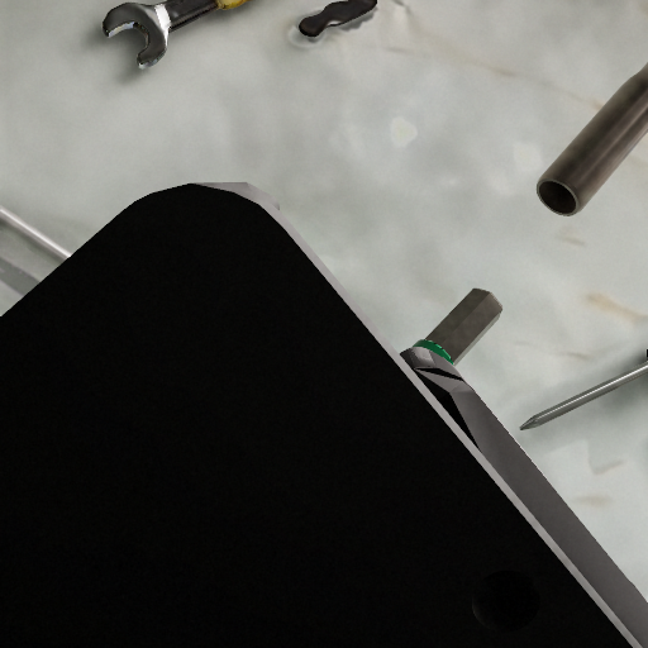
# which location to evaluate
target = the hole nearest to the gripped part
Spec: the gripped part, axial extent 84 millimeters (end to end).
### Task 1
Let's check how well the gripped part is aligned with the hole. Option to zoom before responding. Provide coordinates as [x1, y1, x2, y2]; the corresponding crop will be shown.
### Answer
[348, 100, 648, 400]
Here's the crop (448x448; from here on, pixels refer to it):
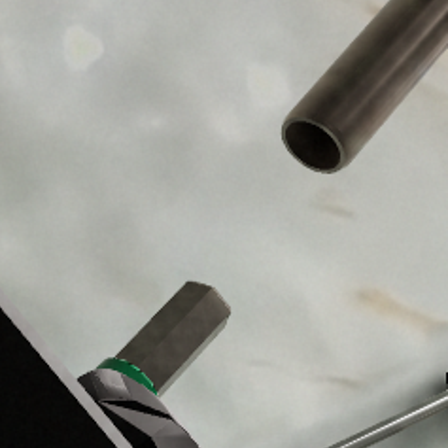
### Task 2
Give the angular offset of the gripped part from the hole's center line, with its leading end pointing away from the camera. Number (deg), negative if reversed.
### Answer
5.0
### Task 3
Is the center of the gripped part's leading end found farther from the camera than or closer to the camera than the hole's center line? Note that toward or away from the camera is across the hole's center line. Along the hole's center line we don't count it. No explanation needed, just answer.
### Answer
farther
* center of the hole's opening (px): (312, 145)
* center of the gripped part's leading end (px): (209, 301)
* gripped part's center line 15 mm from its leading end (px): (147, 366)
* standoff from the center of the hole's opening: 31 mm
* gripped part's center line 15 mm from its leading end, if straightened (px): (148, 372)
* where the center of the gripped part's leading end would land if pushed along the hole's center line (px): (326, 164)
